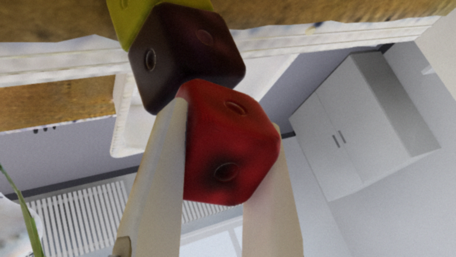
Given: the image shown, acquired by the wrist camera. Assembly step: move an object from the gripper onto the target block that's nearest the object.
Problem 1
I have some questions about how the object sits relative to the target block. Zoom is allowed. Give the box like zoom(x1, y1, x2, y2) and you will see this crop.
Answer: zoom(80, 0, 270, 190)
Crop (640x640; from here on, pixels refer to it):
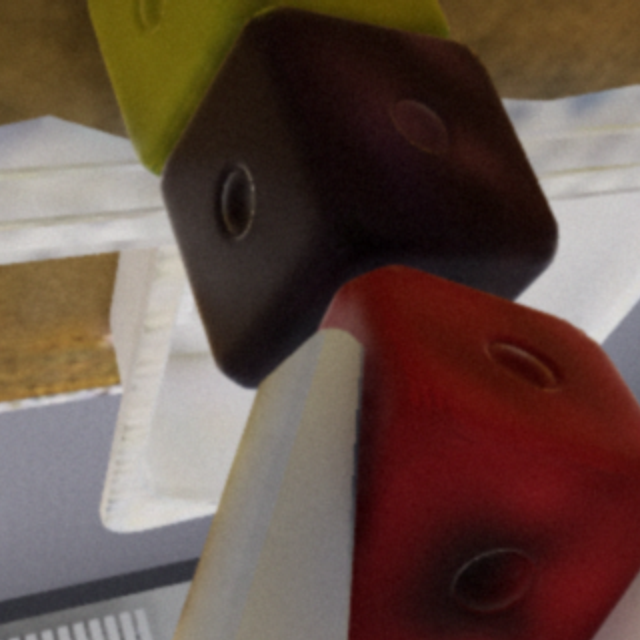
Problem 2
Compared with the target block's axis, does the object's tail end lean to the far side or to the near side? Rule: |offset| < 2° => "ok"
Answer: Near side
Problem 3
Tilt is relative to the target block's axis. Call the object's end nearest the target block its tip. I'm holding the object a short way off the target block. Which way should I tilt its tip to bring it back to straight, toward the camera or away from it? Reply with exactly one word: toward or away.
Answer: toward
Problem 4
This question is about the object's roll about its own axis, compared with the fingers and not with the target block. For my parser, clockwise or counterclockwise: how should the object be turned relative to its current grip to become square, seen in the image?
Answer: counterclockwise
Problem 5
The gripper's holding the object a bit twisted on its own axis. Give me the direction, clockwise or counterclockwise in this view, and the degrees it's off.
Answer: Clockwise, 2°
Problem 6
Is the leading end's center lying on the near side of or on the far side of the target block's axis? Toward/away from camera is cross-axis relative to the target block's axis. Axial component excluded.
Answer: Near side
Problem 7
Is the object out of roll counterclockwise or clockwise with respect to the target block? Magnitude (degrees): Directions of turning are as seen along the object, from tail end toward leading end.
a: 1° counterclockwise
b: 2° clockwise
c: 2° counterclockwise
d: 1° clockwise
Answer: b
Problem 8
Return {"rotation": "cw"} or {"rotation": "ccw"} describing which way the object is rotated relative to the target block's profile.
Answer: {"rotation": "cw"}
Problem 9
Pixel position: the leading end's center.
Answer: [420, 396]
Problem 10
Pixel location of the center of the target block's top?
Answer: [398, 326]
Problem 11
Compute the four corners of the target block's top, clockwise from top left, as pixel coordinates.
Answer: [349, 237], [571, 254], [434, 392], [226, 397]
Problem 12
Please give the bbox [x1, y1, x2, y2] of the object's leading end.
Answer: [244, 242, 593, 521]
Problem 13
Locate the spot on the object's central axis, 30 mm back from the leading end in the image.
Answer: [487, 564]
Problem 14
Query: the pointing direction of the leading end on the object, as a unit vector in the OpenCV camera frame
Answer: [-0.28, -0.59, 0.75]
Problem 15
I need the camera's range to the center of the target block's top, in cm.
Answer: 15.4 cm
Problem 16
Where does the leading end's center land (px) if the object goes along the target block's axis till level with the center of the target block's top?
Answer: [388, 313]
